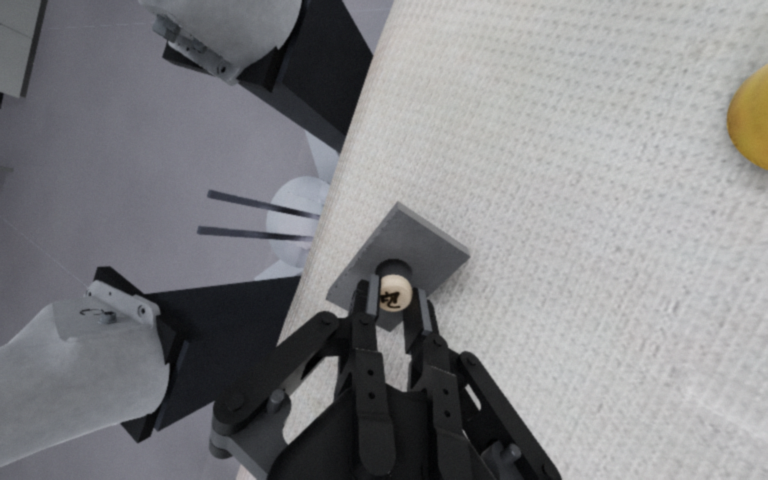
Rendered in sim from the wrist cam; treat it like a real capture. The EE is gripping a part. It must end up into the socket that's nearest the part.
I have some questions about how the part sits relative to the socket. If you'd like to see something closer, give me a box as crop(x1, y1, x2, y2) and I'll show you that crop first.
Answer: crop(350, 230, 450, 330)
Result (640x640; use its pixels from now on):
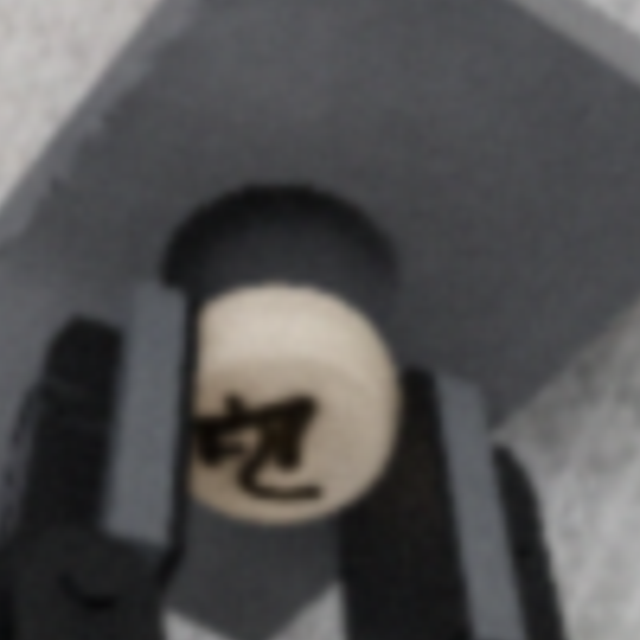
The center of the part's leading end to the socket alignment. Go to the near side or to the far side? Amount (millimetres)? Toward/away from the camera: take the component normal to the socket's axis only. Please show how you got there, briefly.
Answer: Leading end at (275, 369), socket at (280, 281)
Gap along the axis ≈ 11.5 mm
Pushed straight in, it lands at (276, 300)
Its miss has a component of 18.9 px to the far side
Scale that way ≈ 7.15 px/mm
Offset = 18.9 / 7.15 = 2.6 mm
Answer: near side, 2.6 mm
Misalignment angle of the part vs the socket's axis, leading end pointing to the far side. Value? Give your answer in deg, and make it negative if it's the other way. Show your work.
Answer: Leading end at (275, 369)
10 mm back along its center line: (276, 434)
If it were straight, that would be at (273, 435)
The difference has a component of 1.0 px to the near side
At about 7.45 px/mm, that's 1.0 / 7.45 = 0.1 mm
Its tail end leans asin(0.1 / 10) = 1° that way, so its leading end points to the far side
Answer: 1
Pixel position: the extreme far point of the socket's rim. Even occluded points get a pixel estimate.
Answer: (278, 372)
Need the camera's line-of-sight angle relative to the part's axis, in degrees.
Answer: 40 deg
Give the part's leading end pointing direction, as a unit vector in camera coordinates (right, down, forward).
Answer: [0.02, -0.50, 0.86]
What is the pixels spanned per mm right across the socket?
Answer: 9.1
